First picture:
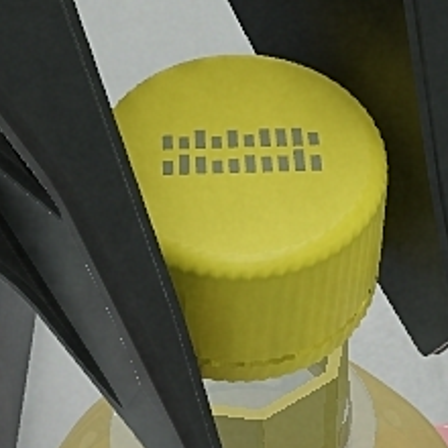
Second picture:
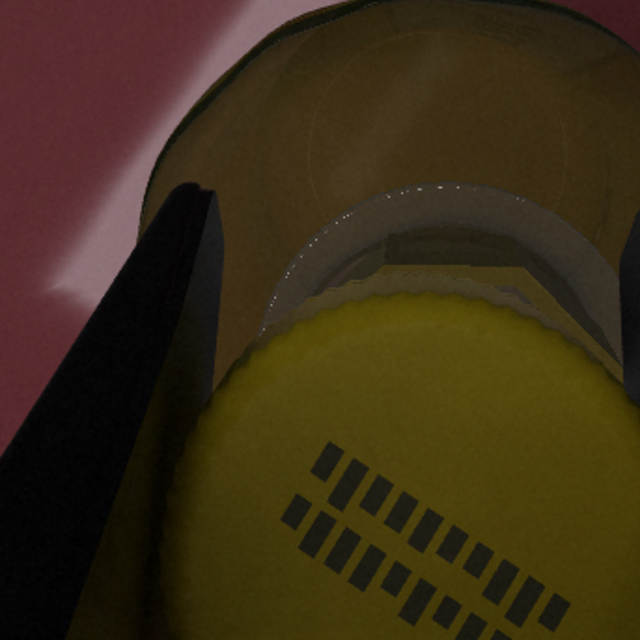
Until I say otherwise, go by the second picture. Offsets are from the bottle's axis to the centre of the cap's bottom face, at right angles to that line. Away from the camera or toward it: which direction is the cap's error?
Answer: Away from the camera.
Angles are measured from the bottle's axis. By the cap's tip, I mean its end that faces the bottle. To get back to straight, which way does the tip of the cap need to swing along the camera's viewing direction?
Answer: Toward the camera
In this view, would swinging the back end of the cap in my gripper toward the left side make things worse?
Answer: No
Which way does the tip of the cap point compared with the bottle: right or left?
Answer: Left
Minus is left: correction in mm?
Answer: 2.7 mm
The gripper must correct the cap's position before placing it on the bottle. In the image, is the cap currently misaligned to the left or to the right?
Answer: To the left
